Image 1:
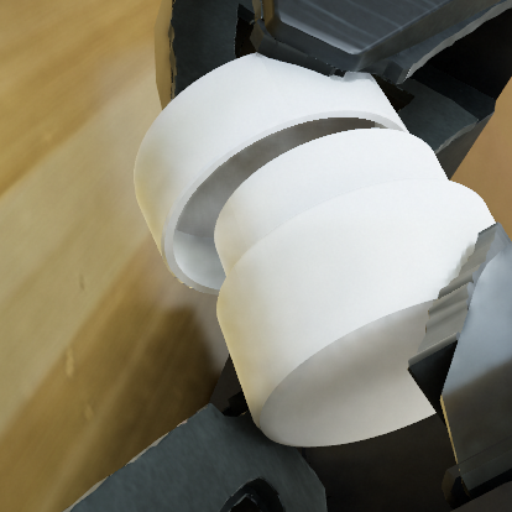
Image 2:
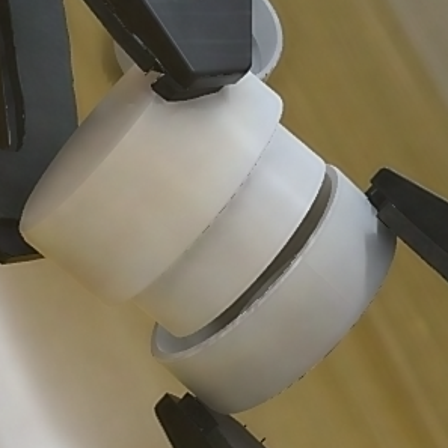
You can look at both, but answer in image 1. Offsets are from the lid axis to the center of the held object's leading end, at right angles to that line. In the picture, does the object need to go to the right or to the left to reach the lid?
It needs to go to the left.
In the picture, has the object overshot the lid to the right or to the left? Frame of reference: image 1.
It has overshot to the right.
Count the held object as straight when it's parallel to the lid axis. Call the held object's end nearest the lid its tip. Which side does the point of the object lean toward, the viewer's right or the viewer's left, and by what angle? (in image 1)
The viewer's right, 5°
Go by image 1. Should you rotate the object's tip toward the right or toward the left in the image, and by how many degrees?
Toward the left, 5°
